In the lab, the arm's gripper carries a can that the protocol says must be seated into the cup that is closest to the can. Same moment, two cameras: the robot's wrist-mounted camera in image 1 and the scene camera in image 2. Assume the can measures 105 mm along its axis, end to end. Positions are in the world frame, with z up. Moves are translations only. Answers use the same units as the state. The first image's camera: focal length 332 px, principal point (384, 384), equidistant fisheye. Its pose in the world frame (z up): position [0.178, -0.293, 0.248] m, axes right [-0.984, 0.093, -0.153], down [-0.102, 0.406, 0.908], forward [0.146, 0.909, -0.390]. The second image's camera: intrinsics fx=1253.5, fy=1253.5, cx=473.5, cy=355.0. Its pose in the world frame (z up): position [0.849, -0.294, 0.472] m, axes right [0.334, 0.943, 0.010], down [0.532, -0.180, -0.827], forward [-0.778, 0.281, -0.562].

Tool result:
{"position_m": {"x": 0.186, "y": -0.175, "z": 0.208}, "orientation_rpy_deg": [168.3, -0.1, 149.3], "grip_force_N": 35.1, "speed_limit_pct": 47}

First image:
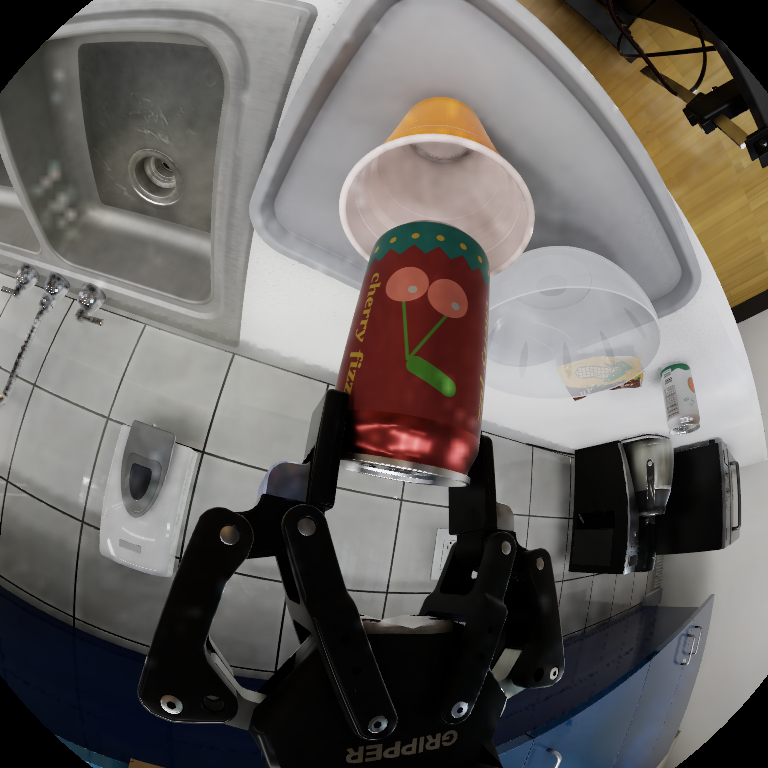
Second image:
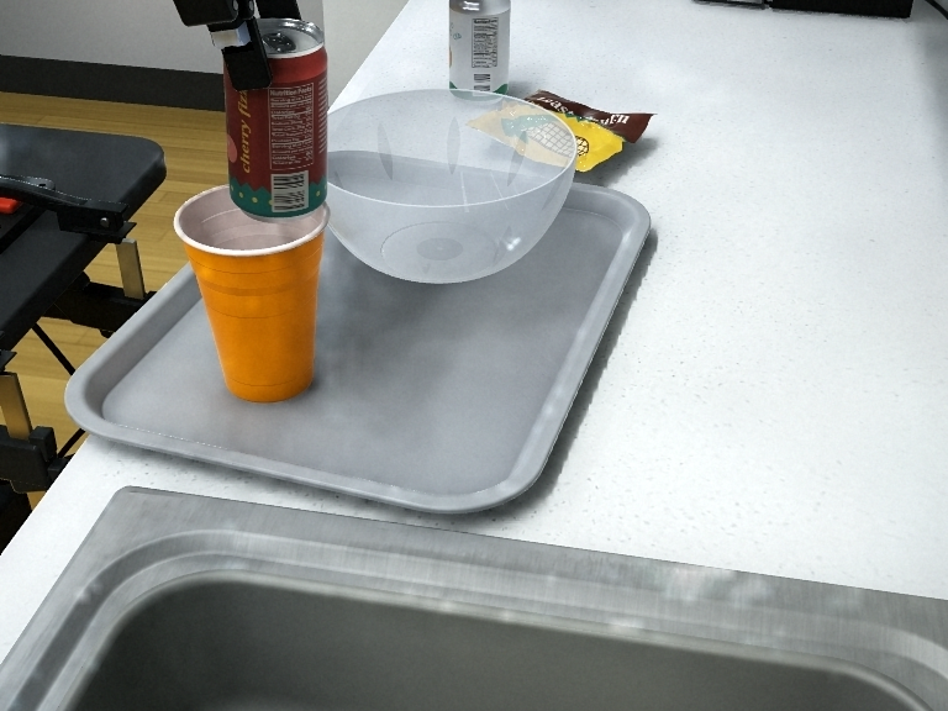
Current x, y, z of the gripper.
{"x": 0.186, "y": -0.175, "z": 0.208}
